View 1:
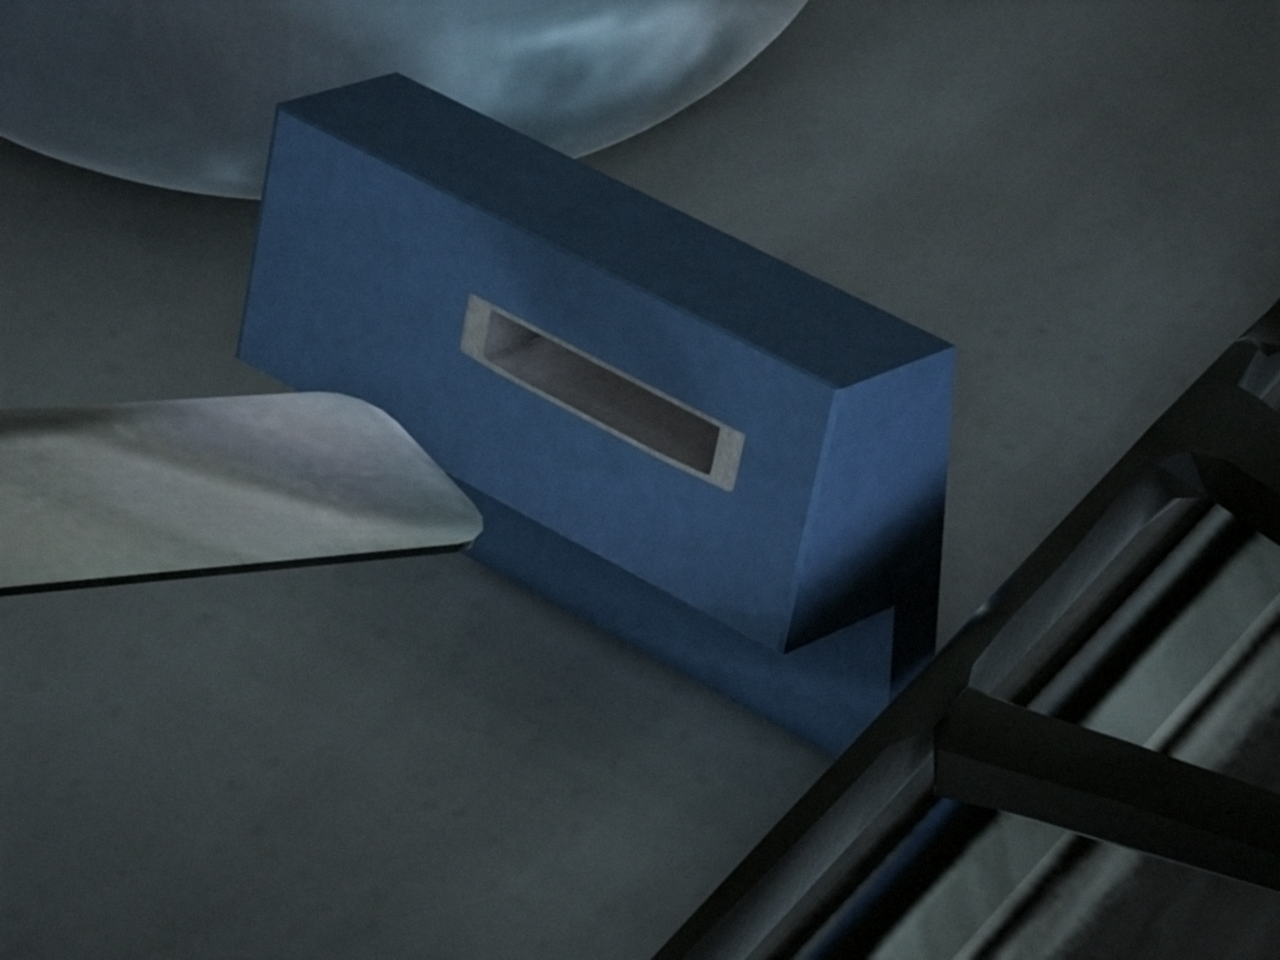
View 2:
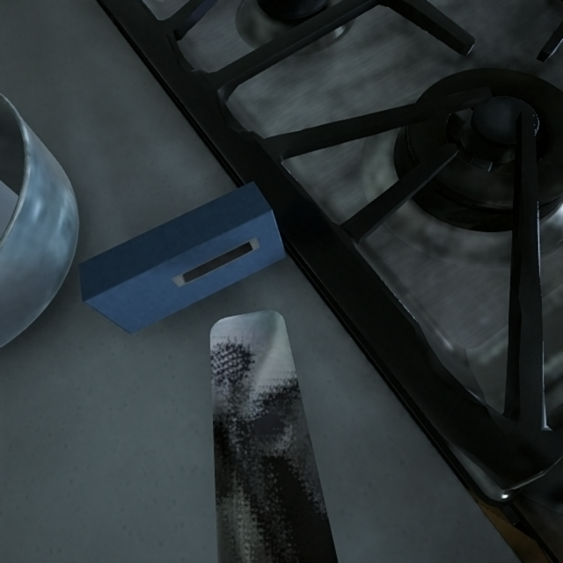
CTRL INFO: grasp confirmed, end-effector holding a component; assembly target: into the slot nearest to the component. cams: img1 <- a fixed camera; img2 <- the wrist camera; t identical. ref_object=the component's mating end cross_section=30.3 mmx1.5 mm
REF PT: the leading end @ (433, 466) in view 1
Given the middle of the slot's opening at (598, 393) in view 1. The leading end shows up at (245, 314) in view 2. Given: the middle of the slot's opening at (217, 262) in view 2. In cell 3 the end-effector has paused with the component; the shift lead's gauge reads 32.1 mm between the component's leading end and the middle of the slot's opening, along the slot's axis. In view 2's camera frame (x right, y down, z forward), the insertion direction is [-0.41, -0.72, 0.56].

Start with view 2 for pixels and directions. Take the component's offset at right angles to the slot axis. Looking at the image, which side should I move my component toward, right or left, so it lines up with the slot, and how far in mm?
Left, 2 mm
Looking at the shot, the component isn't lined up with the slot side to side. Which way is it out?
Right
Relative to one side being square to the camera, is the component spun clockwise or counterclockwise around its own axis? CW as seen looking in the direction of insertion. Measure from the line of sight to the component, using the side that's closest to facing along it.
Counterclockwise
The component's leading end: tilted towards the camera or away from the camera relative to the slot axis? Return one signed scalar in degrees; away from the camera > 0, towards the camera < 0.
+3
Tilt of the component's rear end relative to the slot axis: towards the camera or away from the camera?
Towards
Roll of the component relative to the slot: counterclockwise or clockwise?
Clockwise
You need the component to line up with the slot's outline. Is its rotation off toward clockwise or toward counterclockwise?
It's off toward clockwise.
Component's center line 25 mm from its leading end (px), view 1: (251, 484)
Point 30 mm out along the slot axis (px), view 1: (432, 452)
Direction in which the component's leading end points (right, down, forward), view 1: [0.77, -0.08, 0.63]
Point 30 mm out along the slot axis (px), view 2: (239, 312)
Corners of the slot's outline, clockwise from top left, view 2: (179, 275), (249, 241), (253, 250), (185, 283)
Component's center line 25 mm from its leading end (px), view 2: (253, 371)
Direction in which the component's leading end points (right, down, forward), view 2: [-0.17, -0.77, 0.61]
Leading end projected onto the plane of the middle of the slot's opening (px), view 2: (221, 261)
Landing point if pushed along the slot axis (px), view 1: (611, 402)
